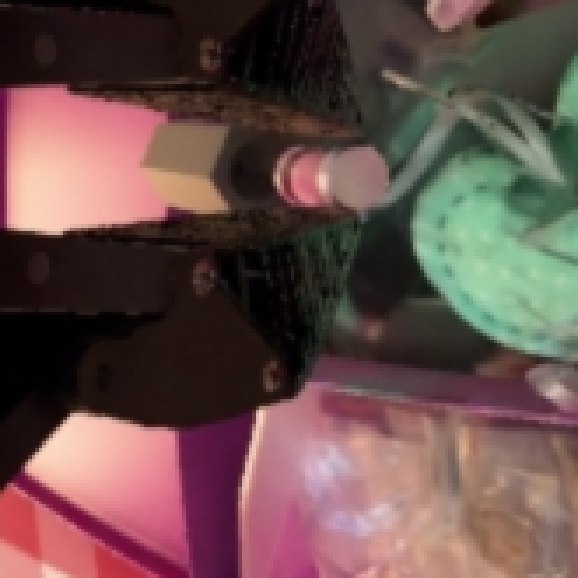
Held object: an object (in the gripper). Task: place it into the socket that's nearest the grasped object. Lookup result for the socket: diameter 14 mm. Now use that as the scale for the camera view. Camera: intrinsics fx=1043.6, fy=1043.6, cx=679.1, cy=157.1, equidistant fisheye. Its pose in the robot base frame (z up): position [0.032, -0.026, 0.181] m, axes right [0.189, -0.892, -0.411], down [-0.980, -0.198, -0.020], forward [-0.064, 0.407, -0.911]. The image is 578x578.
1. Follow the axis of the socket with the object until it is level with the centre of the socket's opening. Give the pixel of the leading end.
(263, 170)
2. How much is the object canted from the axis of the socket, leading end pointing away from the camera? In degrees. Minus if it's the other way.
16
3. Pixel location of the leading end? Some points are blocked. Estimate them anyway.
(301, 175)
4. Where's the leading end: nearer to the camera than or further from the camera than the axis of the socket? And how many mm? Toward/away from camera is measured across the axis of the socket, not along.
Further, 1.8 mm
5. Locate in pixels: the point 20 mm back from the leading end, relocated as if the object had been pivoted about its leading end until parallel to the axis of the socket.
(353, 182)
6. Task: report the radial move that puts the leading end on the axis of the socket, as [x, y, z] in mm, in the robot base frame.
[-0.3, 0.4, 1.7]
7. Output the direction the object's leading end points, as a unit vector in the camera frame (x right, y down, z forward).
[-0.59, -0.04, 0.81]
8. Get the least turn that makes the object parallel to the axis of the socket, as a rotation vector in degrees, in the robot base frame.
[15, 2, 0]
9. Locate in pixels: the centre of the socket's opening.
(256, 171)
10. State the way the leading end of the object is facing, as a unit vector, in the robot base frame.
[-0.12, 0.86, -0.49]
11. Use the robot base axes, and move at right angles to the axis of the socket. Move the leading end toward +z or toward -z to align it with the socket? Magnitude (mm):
+z, 1.7 mm
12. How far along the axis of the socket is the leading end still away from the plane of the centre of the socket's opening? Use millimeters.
17.1 mm
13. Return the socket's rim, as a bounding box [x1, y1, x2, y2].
[229, 139, 282, 202]
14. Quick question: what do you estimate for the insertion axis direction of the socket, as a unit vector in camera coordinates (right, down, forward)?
[-0.78, -0.05, 0.62]
